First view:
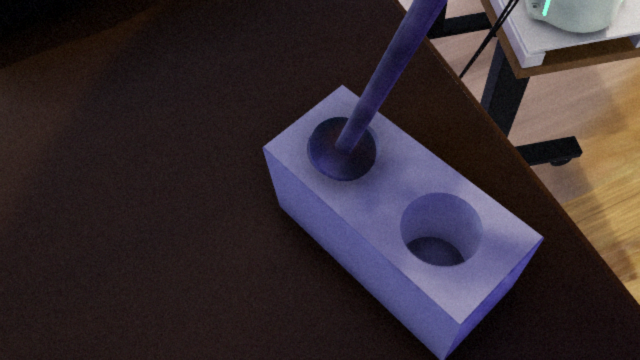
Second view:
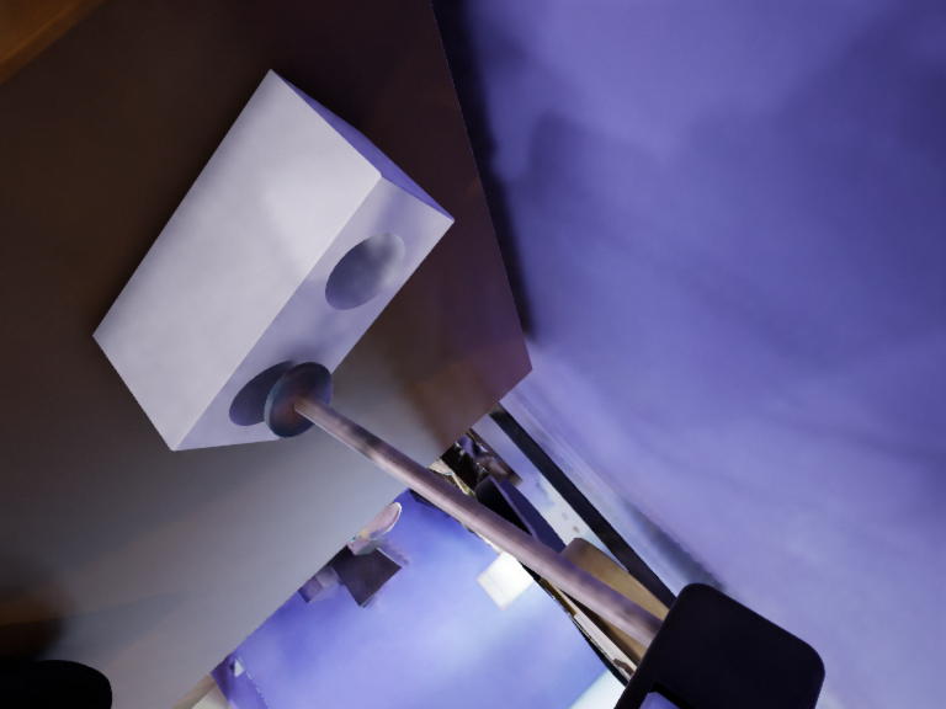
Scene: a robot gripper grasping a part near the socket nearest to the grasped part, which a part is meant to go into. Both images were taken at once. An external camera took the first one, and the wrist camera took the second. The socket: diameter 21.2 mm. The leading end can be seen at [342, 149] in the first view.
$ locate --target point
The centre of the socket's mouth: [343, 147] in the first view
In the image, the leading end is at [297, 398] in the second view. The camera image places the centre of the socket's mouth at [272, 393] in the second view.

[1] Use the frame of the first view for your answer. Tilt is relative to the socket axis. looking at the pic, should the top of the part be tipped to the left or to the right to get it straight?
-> left
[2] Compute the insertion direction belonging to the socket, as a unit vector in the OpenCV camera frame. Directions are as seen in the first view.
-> [0.08, 0.51, 0.86]
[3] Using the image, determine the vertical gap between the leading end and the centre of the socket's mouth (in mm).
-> 4.4 mm
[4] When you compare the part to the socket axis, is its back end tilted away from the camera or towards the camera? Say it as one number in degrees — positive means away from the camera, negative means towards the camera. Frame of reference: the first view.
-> -11.3
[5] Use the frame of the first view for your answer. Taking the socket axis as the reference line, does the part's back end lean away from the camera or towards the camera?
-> Towards
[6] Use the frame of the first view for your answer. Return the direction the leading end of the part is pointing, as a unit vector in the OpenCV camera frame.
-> [-0.20, 0.34, 0.92]
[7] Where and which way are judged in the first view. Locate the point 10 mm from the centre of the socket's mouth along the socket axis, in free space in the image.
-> [341, 126]
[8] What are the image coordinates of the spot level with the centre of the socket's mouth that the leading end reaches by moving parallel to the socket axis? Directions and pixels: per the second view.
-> [286, 385]
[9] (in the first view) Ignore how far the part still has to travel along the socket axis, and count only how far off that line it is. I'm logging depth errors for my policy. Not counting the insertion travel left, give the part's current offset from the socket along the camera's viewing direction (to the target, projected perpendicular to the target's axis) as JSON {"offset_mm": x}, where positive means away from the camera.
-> {"offset_mm": -3.8}
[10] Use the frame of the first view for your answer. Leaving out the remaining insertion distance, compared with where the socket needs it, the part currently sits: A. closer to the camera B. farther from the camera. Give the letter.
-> A
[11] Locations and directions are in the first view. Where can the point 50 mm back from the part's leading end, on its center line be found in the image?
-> [402, 48]
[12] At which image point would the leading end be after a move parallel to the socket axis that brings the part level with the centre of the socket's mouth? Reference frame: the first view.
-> [342, 158]
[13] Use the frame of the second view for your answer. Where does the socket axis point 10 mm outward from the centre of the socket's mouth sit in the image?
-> [296, 424]
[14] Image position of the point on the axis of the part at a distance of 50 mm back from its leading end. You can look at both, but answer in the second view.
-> [468, 510]
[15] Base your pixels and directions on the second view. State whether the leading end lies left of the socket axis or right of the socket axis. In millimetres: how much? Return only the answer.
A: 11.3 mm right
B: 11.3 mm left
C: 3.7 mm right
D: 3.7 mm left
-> C
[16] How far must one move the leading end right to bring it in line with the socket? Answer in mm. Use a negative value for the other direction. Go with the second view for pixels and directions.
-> -3.7
